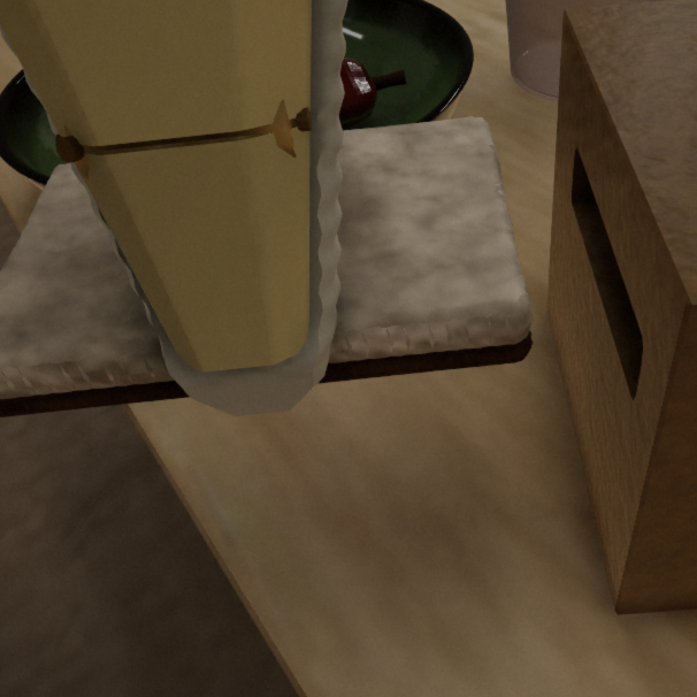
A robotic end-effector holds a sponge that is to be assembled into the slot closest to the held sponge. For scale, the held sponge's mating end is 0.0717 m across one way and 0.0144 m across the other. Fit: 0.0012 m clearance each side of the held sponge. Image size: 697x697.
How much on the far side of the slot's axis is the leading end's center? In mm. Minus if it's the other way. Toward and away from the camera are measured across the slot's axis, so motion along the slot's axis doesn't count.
-9.1

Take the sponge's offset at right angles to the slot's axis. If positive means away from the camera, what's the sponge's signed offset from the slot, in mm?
-9.1 mm

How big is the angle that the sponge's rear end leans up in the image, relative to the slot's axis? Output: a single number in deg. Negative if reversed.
-1

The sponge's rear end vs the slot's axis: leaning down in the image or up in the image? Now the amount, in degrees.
down, 1°

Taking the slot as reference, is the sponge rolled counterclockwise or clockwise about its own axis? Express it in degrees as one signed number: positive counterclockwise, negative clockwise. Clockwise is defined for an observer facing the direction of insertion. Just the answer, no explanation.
0
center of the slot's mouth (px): (601, 258)
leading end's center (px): (511, 223)
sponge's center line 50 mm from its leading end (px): (277, 249)
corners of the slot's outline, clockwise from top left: (575, 141), (645, 344), (634, 405), (570, 200)
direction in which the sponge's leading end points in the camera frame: [0.99, -0.11, -0.02]
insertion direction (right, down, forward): [1.00, -0.08, -0.02]
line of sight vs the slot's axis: 78°
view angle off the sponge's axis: 84°
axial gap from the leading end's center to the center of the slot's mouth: 20.5 mm
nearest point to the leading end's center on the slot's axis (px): (510, 266)
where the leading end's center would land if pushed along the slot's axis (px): (608, 214)
